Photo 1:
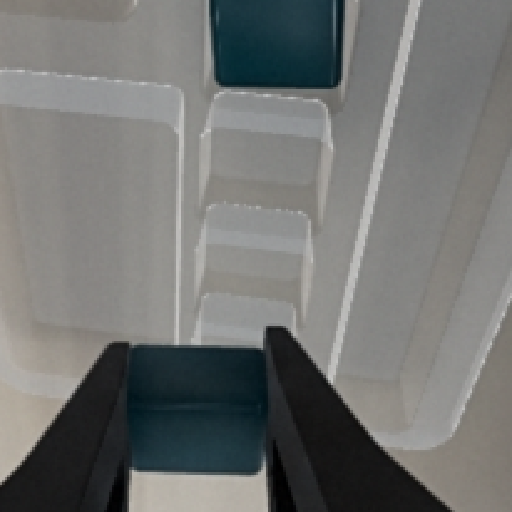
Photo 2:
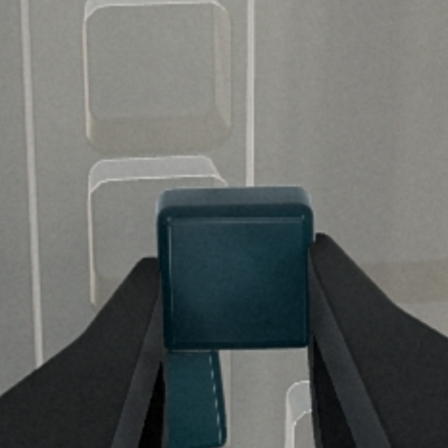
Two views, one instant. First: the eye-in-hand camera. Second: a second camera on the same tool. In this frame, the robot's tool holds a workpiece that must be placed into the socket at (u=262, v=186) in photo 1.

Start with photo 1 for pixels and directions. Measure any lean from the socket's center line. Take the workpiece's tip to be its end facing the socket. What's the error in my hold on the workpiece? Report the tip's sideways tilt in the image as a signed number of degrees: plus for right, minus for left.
-7°

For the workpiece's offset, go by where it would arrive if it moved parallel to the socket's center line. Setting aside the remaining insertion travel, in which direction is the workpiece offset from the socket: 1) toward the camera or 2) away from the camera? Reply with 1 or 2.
2

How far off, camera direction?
12.3 mm too far from the camera.

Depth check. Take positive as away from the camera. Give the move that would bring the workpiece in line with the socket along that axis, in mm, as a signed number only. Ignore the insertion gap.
-12.3

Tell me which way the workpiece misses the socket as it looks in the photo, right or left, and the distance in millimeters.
Left, 6.7 millimeters

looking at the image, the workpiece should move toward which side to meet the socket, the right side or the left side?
the right side
